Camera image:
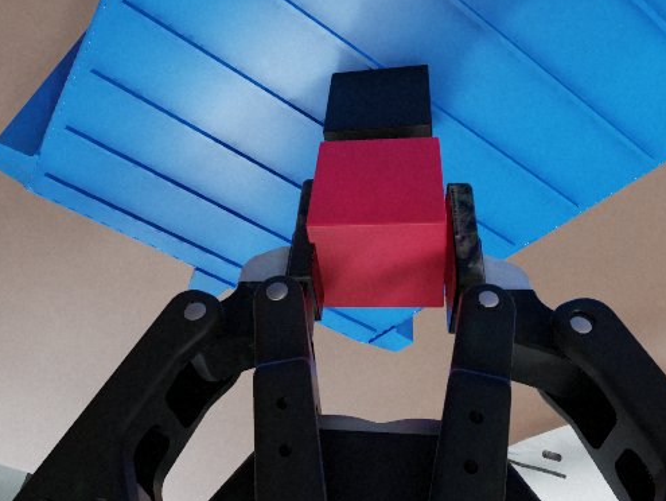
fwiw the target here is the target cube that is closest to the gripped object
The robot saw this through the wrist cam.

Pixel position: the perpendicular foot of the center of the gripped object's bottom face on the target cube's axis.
[380, 196]

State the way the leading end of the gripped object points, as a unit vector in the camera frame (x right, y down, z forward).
[0.08, -0.69, 0.72]

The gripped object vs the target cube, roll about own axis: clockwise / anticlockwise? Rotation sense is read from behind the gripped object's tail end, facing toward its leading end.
clockwise

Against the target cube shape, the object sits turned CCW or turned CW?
CW

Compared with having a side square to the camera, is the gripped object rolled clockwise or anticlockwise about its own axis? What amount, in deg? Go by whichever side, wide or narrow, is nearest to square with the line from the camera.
5 degrees anticlockwise

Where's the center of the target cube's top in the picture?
[381, 168]

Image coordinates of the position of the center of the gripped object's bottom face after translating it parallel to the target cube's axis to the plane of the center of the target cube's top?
[382, 155]

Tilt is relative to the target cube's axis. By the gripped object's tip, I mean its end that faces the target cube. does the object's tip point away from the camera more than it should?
yes

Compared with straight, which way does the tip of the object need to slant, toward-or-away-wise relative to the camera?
Toward the camera

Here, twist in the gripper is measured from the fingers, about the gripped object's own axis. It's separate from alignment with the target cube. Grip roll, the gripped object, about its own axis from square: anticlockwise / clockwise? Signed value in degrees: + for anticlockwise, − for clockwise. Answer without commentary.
1

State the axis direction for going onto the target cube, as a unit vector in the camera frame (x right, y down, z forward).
[0.08, -0.71, 0.70]

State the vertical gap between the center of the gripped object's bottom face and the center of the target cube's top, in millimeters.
13.5

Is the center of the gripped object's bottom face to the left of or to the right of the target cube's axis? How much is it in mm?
0.3 mm right

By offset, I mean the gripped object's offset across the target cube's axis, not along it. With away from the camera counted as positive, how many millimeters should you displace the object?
6.0 mm

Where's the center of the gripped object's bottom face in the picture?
[381, 183]

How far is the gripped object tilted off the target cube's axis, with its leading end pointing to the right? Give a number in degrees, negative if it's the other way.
0
